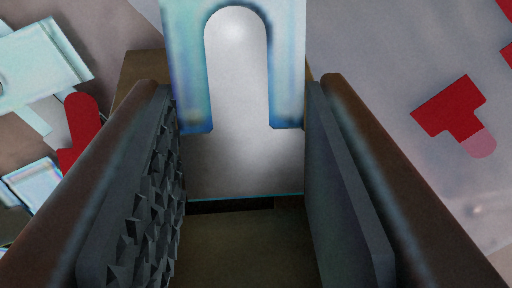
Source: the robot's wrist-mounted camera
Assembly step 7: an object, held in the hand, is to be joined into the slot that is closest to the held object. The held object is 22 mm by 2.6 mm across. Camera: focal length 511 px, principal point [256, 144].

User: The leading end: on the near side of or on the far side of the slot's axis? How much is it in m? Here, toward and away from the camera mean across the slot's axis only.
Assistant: near side, 0.001 m

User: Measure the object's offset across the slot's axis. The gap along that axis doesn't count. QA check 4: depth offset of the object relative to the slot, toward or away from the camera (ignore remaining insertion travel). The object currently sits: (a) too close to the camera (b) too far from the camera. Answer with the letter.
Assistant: a

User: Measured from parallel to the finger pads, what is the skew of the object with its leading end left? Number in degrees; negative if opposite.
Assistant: -1.1

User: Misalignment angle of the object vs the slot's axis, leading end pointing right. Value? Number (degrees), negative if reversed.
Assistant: 0.7

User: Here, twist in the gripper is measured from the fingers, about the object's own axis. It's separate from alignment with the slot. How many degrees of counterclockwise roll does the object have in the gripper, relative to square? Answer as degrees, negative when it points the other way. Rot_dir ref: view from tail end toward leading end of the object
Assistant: 1.3

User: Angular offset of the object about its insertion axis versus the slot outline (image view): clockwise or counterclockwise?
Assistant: clockwise

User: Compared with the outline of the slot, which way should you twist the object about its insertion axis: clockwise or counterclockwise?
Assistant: Twist it counterclockwise.

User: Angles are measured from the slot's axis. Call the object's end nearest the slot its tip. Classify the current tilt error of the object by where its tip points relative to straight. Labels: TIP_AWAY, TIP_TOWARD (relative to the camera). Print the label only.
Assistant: TIP_TOWARD

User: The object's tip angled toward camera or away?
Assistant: toward
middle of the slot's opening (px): [216, 206]
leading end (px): [245, 196]
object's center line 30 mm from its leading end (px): [236, 53]
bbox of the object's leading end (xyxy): [188, 188, 303, 204]
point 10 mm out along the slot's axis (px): [212, 166]
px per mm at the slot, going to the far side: 3.5
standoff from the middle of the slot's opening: 0.003 m
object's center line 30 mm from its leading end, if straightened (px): [238, 55]
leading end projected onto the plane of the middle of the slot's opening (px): [246, 206]
